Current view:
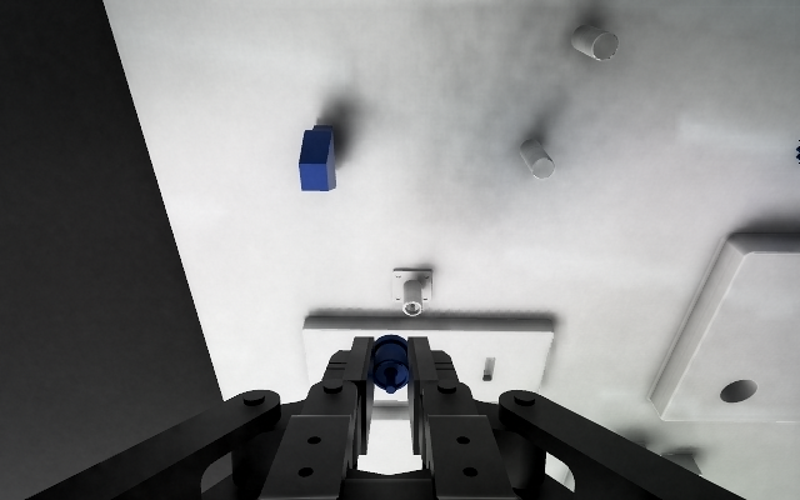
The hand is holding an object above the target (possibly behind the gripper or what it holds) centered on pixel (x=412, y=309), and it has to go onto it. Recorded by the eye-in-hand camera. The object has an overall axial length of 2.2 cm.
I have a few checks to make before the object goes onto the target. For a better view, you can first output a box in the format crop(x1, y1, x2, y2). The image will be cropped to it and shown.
crop(280, 250, 470, 440)
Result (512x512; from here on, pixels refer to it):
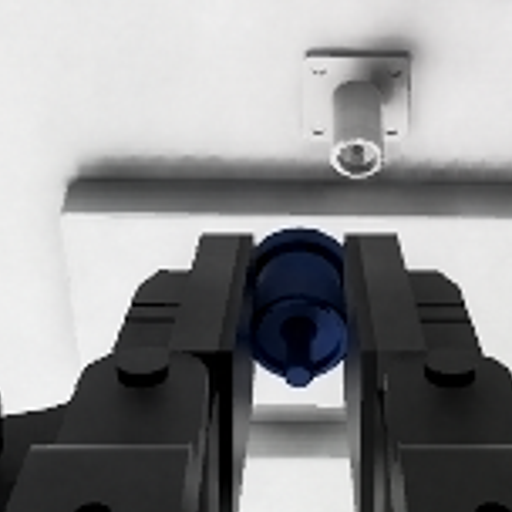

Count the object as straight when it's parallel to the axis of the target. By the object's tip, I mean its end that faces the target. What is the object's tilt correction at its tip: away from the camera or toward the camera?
The tip needs 10.0° toward the camera.

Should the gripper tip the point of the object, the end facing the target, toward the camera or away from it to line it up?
Toward the camera
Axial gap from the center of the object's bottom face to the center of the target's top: 26.7 mm
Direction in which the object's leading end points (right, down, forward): [-0.02, -0.39, 0.92]
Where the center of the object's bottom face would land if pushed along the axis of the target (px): (302, 143)
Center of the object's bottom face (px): (299, 269)
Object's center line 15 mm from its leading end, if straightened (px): (296, 357)

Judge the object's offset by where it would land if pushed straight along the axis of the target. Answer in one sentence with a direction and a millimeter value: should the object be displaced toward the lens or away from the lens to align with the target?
It should be displaced 3.2 mm away from the lens.

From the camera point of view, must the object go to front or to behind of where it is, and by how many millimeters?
To behind, 3.2 mm
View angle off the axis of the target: 40.4 deg
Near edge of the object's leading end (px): (298, 225)
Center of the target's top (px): (358, 158)
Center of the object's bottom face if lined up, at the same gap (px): (362, 286)
